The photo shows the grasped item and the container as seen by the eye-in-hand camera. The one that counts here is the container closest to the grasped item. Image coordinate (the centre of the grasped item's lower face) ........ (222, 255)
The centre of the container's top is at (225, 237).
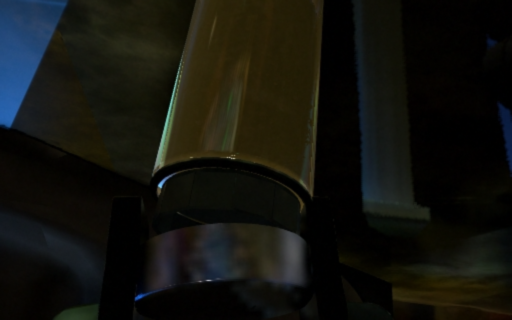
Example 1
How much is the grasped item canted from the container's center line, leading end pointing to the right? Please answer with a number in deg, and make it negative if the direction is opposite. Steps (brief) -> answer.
Leading end at (222, 255)
10 mm back along its center line: (224, 295)
If it were straight, that would be at (217, 295)
The difference has a component of 7.2 px to the right
At about 4.12 px/mm, that's 7.2 / 4.12 = 1.7 mm
Its back end leans asin(1.7 / 10) = 10° that way, so its leading end points to the left
So: -10
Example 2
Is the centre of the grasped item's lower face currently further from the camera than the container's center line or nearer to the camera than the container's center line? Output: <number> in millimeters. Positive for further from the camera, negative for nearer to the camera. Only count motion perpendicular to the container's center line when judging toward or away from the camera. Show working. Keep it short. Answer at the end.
Leading end at (222, 255), container at (225, 237)
Gap along the axis ≈ 4.1 mm
Pushed straight on, it lands at (225, 240)
Its miss has a component of 2.7 px further from the camera
Scale that way ≈ 1.4 px/mm
Offset = 2.7 / 1.4 = 1.9 mm
So: +1.9
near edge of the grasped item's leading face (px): (227, 222)
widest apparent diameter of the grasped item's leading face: 174 px
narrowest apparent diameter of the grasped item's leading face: 57 px
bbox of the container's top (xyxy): [152, 206, 298, 262]
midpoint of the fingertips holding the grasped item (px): (221, 206)
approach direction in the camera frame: [0.11, -0.86, 0.51]
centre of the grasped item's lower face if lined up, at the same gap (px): (223, 253)
